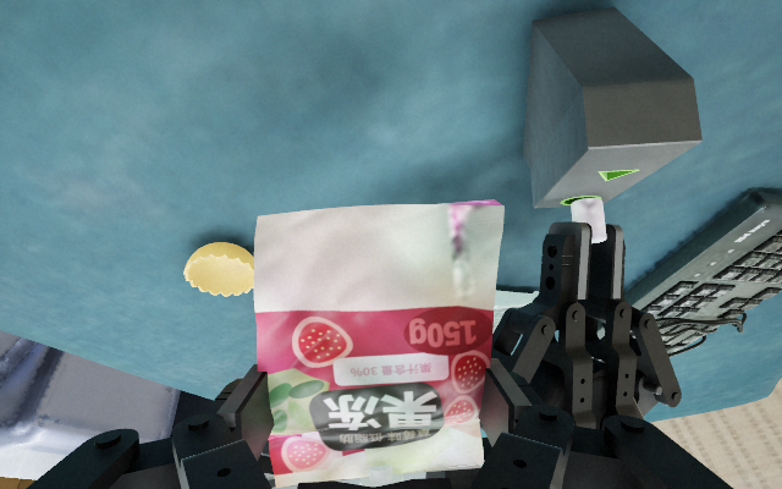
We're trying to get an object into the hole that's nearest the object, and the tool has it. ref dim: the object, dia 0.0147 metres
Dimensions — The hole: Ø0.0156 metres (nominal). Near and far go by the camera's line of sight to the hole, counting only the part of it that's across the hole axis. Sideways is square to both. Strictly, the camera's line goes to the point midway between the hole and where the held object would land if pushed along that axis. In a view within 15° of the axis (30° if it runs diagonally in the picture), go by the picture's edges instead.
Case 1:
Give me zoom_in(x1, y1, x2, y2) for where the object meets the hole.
zoom_in(540, 130, 670, 260)
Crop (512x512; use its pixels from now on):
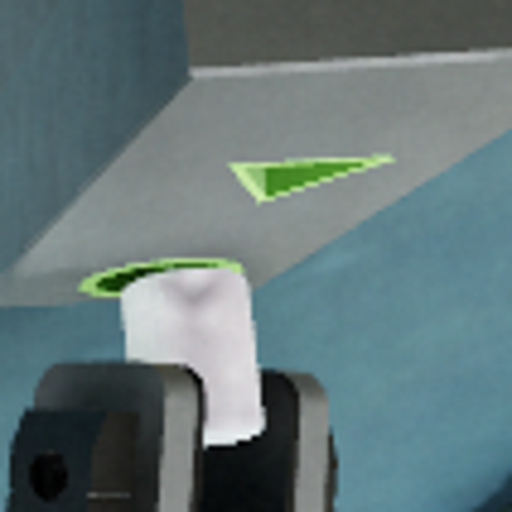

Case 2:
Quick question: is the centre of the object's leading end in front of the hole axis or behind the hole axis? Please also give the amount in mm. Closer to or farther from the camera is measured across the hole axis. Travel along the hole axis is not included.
Hard to tell from this view: somewhere between 6.0 mm in front and 7.0 mm behind. A closer look or another angle would help.

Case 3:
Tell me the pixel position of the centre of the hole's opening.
(159, 278)

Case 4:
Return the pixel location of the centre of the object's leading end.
(182, 281)

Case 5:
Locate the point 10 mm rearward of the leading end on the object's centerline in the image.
(190, 355)

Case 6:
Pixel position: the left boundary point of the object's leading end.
(120, 288)

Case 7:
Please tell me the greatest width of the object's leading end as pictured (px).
126

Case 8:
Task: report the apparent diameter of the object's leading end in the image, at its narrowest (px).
28

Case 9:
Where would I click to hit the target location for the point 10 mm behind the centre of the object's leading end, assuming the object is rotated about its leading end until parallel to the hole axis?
(189, 355)

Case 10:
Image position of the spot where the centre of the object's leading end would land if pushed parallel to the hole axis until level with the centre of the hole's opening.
(181, 271)
